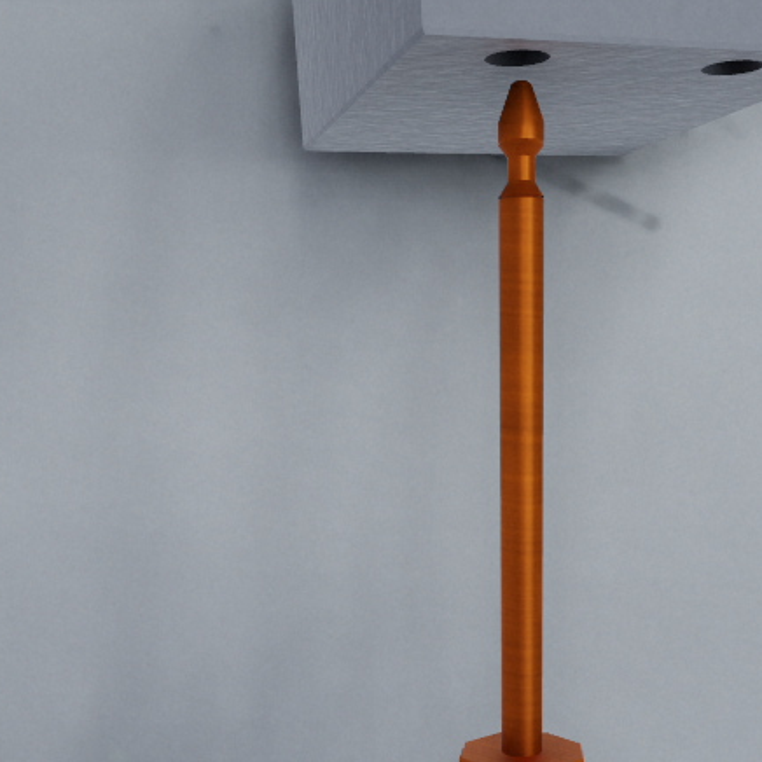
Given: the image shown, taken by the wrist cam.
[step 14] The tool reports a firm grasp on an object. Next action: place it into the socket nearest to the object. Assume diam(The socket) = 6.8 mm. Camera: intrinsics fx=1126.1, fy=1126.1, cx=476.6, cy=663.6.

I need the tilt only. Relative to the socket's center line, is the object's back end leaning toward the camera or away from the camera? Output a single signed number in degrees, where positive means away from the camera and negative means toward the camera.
-1
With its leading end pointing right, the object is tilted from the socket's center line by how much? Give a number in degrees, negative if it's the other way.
+2
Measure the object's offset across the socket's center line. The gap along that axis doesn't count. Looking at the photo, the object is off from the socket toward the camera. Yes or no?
No
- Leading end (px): (521, 81)
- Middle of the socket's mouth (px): (517, 58)
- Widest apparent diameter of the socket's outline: 66 px
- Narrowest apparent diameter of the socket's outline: 17 px
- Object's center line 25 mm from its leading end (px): (521, 326)
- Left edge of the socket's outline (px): (484, 60)
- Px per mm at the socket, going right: 9.7
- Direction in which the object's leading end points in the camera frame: [-0.01, -0.97, -0.25]
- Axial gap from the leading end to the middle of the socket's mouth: 1.6 mm
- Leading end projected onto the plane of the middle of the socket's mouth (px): (520, 65)
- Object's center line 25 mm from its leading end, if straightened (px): (527, 326)
